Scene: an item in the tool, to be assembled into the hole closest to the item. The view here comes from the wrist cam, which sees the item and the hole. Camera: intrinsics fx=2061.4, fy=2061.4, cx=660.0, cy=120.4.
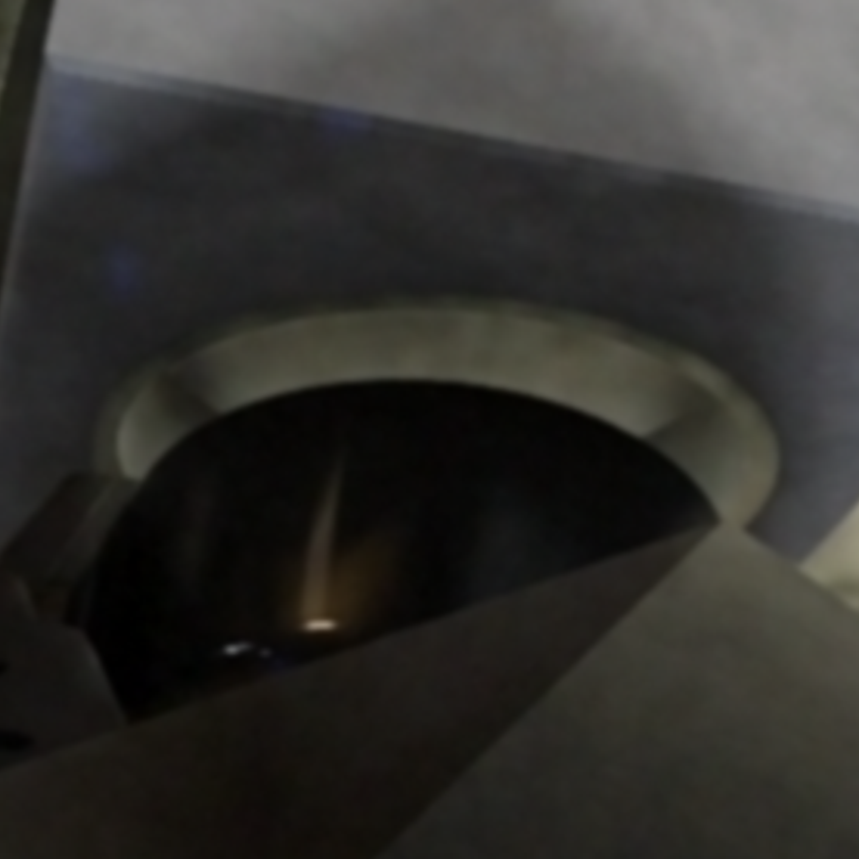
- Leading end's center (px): (432, 560)
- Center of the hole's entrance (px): (437, 469)
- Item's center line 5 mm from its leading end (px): (426, 617)
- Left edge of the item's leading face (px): (128, 539)
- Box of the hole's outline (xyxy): [119, 309, 749, 596]
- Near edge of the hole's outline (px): (446, 306)
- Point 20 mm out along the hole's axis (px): (425, 712)
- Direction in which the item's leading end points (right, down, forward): [0.01, -0.70, 0.71]
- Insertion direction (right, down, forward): [-0.02, -0.80, 0.60]
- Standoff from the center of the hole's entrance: 9.2 mm
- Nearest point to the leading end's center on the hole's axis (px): (432, 576)
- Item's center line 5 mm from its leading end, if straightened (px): (429, 622)
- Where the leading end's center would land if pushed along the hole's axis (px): (438, 452)
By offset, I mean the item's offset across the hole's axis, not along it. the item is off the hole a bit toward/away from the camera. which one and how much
toward, 3.0 mm
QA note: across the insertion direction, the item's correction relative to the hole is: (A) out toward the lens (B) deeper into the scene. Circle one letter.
B
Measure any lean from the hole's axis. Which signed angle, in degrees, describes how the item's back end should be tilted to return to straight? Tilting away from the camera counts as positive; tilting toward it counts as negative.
+8.5°
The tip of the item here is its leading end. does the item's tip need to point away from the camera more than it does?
no
